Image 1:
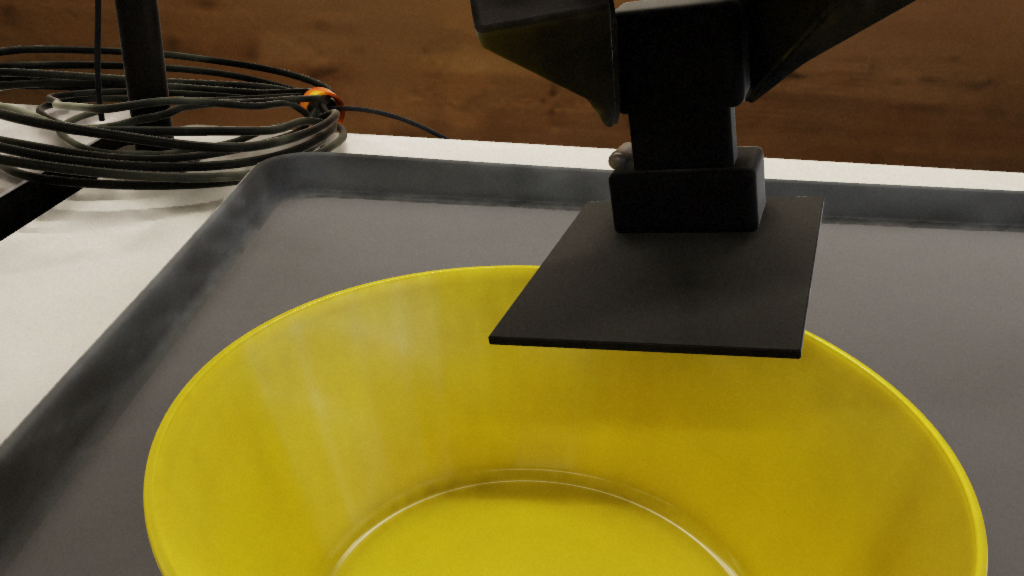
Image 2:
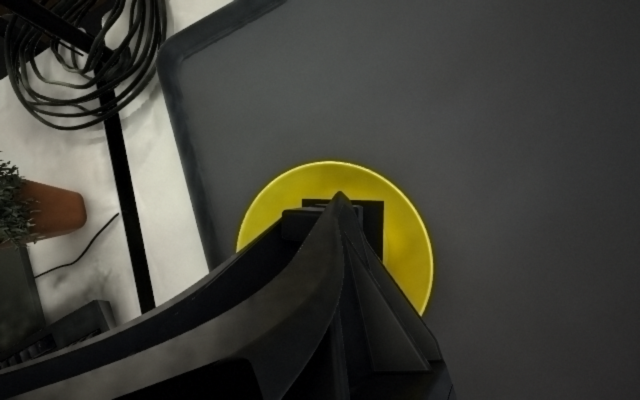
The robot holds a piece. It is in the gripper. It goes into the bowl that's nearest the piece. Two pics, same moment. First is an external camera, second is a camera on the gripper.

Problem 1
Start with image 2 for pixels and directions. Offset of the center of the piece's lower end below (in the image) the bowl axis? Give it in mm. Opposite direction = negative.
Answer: -15.7
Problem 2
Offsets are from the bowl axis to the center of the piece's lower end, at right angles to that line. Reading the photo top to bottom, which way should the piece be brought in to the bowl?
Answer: Toward the bottom
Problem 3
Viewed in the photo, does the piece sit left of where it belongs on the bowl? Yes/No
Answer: No
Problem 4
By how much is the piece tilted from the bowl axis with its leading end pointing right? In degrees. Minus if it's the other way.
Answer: 12
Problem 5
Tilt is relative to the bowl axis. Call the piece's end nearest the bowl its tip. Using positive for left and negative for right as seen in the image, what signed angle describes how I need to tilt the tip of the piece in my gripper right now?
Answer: 12°
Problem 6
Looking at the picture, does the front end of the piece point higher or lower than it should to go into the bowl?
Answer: higher
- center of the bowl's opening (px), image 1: [560, 419]
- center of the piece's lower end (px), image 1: [671, 267]
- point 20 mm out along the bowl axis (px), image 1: [567, 343]
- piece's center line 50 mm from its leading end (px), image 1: [649, 40]
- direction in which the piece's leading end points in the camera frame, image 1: [0.17, 0.88, 0.44]
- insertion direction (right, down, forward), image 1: [-0.05, 0.91, 0.42]
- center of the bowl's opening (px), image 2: [324, 259]
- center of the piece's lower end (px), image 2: [339, 249]
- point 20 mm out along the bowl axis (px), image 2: [319, 265]
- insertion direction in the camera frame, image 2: [0.22, 0.06, 0.97]
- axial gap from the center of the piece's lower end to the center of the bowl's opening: 35.4 mm
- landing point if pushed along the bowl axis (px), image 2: [345, 242]
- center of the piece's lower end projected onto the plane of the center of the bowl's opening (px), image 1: [652, 402]
